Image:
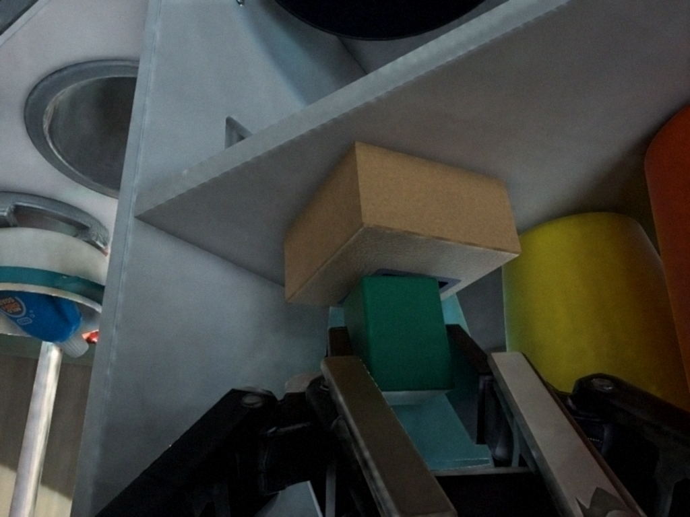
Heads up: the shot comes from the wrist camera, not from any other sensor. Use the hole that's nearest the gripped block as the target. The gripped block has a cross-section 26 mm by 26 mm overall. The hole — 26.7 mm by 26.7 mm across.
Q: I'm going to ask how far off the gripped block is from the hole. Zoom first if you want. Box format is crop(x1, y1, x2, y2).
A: crop(340, 240, 590, 490)
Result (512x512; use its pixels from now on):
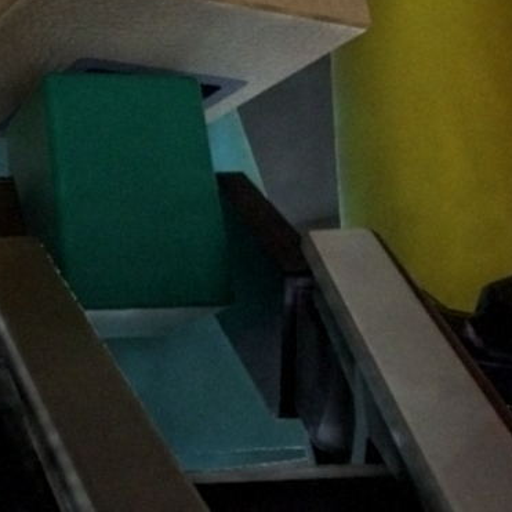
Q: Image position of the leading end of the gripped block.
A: (97, 102)
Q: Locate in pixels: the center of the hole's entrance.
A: (117, 106)
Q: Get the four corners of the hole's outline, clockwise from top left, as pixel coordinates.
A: (14, 125), (89, 67), (225, 86), (140, 139)
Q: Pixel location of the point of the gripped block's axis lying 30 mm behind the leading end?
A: (118, 284)
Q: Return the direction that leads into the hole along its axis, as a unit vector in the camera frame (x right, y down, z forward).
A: [-0.07, -0.90, 0.43]
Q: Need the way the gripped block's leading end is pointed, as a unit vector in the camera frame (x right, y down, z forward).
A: [-0.07, -0.90, 0.42]
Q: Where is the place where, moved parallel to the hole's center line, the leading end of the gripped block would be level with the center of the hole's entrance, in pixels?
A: (96, 89)
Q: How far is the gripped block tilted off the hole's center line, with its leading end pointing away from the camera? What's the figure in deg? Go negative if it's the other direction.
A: -1
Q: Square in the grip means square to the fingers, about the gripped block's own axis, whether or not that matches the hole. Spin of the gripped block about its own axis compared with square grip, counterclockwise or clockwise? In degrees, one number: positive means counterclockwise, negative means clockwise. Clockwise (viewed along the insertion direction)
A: -10
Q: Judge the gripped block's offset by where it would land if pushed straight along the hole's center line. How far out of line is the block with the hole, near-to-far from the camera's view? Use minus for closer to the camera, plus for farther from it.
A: -8.8 mm
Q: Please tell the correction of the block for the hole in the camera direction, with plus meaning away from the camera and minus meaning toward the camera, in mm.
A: +8.8 mm
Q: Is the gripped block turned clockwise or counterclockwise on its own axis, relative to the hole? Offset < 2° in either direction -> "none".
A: counterclockwise
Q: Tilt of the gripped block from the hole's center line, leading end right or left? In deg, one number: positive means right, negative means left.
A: 0
